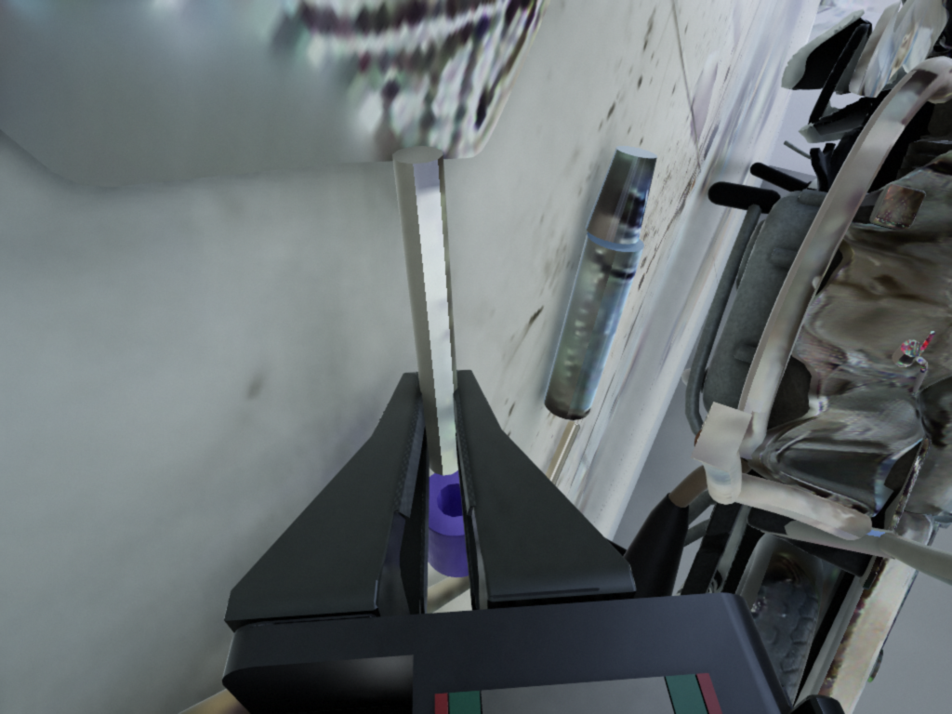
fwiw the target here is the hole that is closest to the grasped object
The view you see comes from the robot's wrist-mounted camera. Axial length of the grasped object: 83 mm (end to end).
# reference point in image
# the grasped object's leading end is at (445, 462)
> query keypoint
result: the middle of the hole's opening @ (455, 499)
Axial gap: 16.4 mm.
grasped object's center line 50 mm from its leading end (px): (431, 309)
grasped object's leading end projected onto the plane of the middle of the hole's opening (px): (447, 492)

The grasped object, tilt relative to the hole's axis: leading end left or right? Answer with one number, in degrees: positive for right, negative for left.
0

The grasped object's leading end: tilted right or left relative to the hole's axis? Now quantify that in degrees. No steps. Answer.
0 deg

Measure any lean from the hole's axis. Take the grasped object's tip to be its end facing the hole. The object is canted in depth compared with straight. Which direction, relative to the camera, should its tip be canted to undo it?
Away from the camera

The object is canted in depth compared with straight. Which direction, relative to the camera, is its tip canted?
Toward the camera

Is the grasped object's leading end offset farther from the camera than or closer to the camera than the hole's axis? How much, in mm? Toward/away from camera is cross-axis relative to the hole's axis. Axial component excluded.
farther, 2 mm

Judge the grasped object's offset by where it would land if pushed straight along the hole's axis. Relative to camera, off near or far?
Far

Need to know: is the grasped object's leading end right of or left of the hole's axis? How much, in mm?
left, 2 mm

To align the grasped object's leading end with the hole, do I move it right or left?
right
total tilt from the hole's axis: 8 deg
